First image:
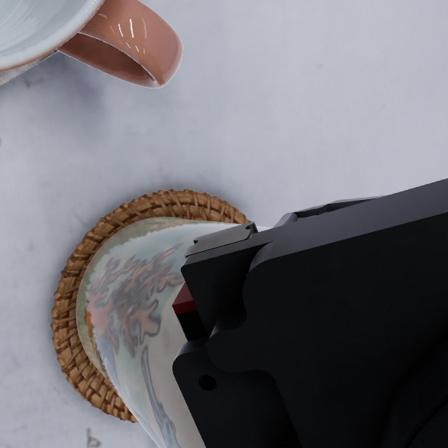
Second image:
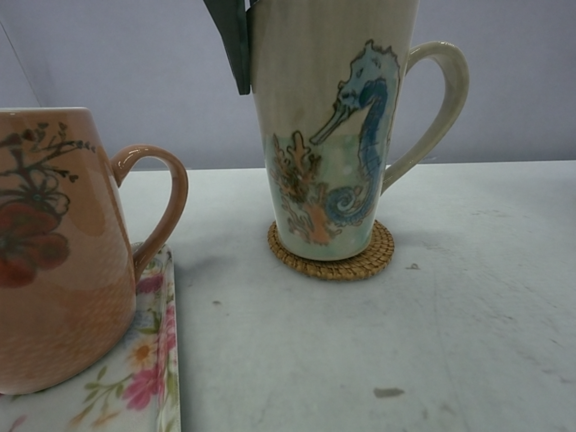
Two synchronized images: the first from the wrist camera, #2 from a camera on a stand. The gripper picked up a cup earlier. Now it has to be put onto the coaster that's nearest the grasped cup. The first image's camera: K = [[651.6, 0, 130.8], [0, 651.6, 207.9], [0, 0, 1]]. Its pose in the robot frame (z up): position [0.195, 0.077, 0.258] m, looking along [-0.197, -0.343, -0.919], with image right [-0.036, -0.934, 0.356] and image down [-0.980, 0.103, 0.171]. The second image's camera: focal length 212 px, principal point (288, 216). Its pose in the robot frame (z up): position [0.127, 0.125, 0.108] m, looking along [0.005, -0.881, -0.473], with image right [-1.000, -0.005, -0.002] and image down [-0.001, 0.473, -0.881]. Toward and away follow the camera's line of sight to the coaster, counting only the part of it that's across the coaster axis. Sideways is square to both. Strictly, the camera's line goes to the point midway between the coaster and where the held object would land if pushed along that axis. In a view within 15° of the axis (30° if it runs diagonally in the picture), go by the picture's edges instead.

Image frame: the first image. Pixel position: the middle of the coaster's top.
(173, 314)

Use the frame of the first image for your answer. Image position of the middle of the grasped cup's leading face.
(158, 303)

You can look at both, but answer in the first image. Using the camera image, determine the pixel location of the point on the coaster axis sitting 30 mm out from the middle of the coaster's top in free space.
(204, 338)

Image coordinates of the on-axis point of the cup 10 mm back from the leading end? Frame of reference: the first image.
(168, 308)

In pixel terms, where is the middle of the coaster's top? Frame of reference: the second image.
(330, 231)

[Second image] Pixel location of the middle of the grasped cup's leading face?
(323, 233)

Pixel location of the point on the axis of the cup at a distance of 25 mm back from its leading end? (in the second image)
(323, 206)

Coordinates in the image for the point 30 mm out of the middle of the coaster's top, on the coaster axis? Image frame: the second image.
(333, 200)

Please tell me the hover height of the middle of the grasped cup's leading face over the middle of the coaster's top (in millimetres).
3.0

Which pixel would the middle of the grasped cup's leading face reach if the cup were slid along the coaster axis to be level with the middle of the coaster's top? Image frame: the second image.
(322, 236)

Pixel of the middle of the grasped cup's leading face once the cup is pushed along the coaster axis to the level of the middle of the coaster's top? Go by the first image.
(155, 301)

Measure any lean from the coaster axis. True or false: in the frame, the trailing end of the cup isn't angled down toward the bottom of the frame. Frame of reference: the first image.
True

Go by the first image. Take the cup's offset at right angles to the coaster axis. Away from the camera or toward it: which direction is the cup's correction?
Away from the camera.

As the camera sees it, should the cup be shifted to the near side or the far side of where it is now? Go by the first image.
the far side

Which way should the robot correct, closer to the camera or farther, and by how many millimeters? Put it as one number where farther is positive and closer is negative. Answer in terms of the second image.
+9.8 mm

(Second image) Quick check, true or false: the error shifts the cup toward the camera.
True
